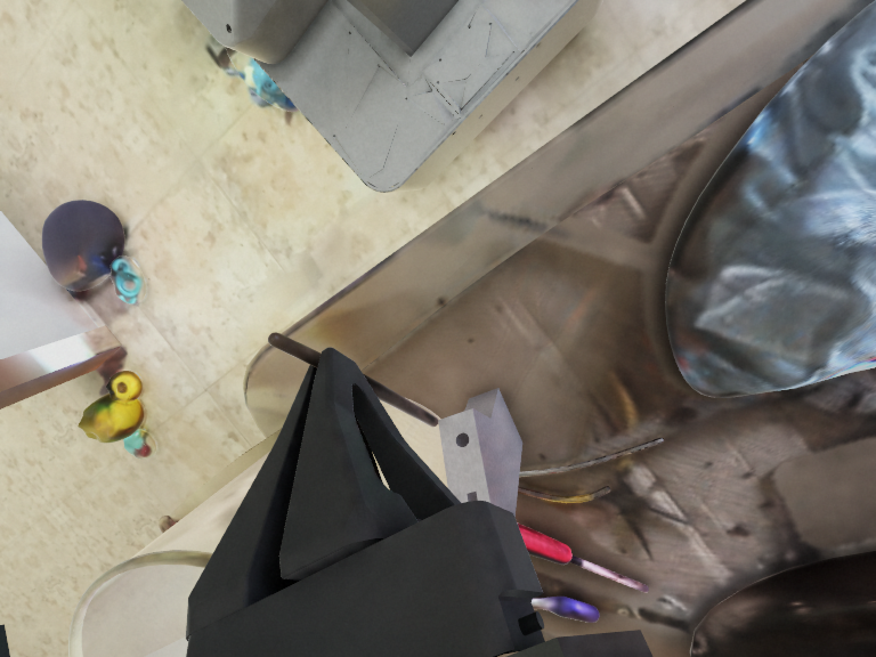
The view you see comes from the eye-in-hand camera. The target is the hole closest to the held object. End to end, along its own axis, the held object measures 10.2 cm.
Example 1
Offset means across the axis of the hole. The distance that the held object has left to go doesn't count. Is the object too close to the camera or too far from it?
Too far
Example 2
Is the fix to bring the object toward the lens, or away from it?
Toward the lens, 7 mm.
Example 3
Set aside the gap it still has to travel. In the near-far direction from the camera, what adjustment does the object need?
Move it nearer the camera.
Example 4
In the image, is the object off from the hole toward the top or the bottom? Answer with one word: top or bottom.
top
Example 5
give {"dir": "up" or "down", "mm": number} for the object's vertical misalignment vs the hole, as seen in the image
{"dir": "up", "mm": 2}
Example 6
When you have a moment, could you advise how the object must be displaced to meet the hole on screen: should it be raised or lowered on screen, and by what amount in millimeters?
Lowered, 2 mm
